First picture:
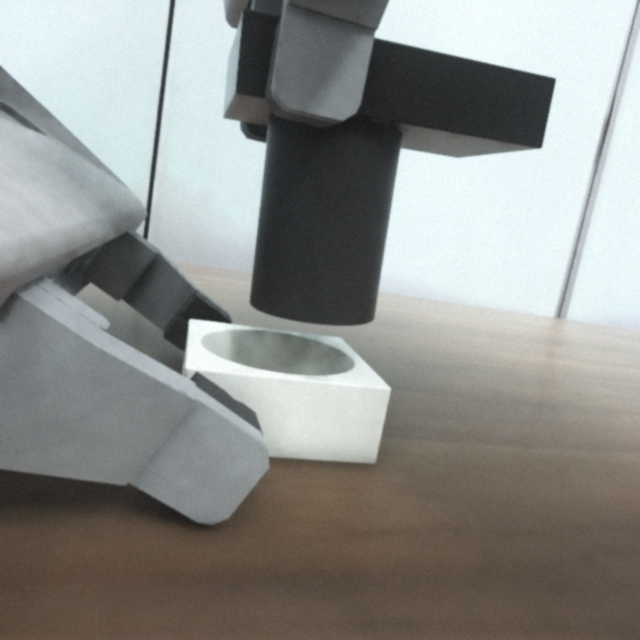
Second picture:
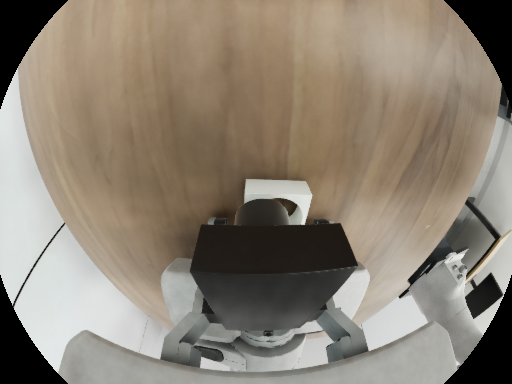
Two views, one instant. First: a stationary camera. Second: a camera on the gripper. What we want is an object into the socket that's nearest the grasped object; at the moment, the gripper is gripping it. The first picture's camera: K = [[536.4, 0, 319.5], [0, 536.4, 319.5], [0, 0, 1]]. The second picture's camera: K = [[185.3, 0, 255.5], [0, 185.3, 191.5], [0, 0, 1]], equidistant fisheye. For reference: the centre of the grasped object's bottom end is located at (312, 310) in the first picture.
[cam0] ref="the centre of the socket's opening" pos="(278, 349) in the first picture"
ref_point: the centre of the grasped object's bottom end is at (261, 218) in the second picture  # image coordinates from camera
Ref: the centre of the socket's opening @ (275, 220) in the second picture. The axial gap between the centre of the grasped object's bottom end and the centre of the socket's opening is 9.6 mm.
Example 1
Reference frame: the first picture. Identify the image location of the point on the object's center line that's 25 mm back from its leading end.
(323, 223)
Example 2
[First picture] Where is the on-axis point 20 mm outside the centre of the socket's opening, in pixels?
(291, 275)
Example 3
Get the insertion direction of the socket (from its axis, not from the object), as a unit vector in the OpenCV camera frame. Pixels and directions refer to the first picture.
[-0.17, 0.97, 0.19]
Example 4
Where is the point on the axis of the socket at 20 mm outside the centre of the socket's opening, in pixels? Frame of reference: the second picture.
(278, 239)
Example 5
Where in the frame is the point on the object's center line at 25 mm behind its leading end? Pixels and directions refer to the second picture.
(263, 248)
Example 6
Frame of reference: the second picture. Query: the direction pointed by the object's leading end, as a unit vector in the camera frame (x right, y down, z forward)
[-0.01, -0.60, 0.80]
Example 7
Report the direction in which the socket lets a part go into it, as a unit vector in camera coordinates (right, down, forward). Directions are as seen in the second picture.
[-0.01, -0.56, 0.83]
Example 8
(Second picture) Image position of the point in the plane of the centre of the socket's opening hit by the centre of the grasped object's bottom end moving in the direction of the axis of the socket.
(261, 209)
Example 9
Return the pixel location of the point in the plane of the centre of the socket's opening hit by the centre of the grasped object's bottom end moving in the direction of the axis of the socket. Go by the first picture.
(306, 342)
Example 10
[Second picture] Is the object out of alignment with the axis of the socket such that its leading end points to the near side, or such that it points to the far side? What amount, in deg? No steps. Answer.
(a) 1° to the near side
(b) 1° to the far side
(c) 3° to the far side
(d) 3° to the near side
d
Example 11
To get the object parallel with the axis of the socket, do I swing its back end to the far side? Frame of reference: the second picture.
No
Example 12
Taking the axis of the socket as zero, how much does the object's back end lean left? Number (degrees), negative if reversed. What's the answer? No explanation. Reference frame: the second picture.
0
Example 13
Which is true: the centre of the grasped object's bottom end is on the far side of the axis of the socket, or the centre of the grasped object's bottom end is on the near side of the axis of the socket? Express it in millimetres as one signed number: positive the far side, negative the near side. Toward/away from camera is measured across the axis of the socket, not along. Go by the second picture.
-11.5
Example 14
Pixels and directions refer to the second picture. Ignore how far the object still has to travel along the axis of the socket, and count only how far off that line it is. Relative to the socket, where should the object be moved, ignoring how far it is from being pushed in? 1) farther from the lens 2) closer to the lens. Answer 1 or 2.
1
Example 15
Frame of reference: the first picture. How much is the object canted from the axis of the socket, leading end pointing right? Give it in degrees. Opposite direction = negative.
3
